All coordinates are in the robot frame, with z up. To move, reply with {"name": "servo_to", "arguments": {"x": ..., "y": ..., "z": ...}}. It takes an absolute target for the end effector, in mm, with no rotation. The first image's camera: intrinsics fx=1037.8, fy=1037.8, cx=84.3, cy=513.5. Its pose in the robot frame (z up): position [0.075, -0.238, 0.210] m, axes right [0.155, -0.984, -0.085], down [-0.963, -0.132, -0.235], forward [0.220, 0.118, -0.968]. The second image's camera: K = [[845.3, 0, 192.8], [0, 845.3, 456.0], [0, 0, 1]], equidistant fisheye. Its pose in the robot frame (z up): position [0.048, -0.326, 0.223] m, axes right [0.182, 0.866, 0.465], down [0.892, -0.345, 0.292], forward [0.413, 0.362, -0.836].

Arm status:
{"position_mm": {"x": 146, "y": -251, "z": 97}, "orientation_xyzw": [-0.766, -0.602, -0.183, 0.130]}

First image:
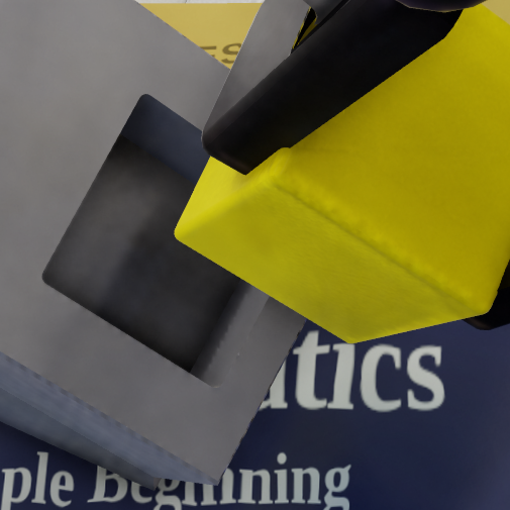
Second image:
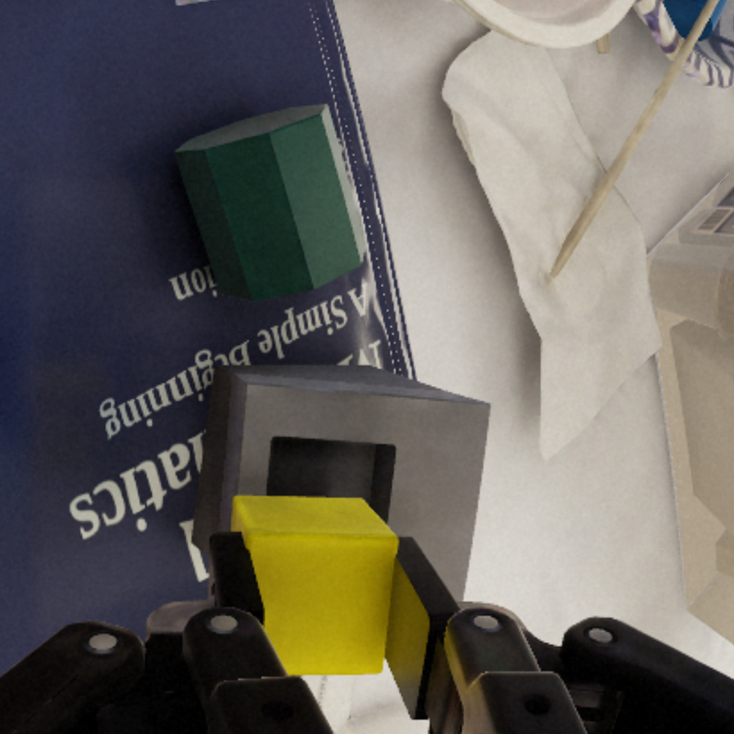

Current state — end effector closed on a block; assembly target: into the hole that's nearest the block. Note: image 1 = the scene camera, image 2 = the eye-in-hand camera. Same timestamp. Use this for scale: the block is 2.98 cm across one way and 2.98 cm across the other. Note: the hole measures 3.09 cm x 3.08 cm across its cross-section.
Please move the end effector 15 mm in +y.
{"name": "servo_to", "arguments": {"x": 146, "y": -236, "z": 97}}

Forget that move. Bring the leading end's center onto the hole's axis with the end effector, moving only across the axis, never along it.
{"name": "servo_to", "arguments": {"x": 139, "y": -239, "z": 100}}
